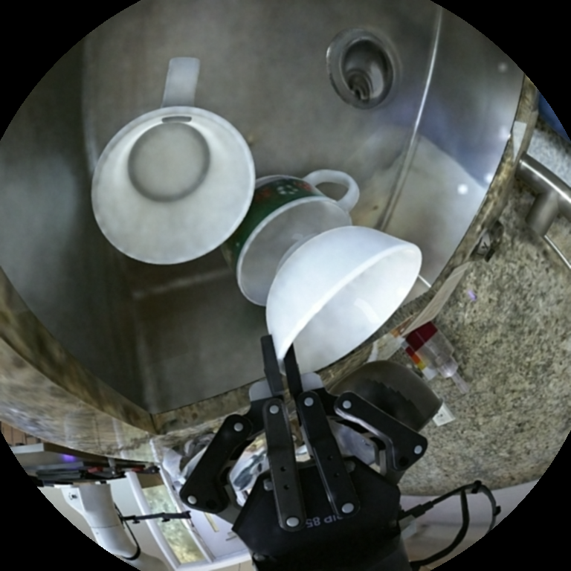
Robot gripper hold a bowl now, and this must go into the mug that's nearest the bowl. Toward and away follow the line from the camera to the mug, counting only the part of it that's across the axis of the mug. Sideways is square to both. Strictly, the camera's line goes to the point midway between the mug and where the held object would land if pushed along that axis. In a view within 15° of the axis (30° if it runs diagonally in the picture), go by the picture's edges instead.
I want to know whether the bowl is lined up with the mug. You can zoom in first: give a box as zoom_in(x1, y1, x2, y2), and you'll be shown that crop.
zoom_in(150, 120, 400, 370)
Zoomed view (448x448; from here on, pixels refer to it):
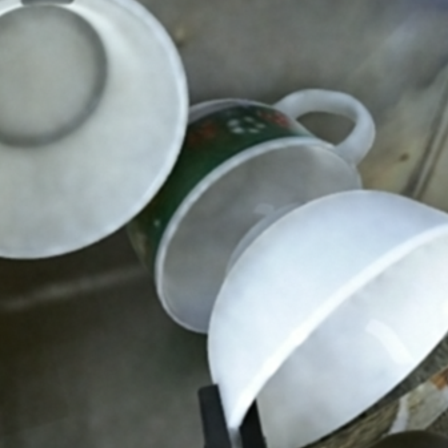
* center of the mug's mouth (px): (272, 251)
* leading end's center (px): (284, 258)
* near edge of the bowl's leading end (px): (253, 224)
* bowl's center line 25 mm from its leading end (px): (316, 293)
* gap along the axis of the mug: 12.4 mm
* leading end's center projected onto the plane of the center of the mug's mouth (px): (270, 243)
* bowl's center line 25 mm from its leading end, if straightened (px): (315, 294)

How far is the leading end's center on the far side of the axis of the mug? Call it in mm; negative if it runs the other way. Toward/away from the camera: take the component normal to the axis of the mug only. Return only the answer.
-6.0

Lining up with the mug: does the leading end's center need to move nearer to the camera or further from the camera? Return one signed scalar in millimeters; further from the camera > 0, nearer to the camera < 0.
6.0

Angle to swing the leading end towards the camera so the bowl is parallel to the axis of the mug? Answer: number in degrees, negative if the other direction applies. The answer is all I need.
0
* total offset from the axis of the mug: 6.2 mm
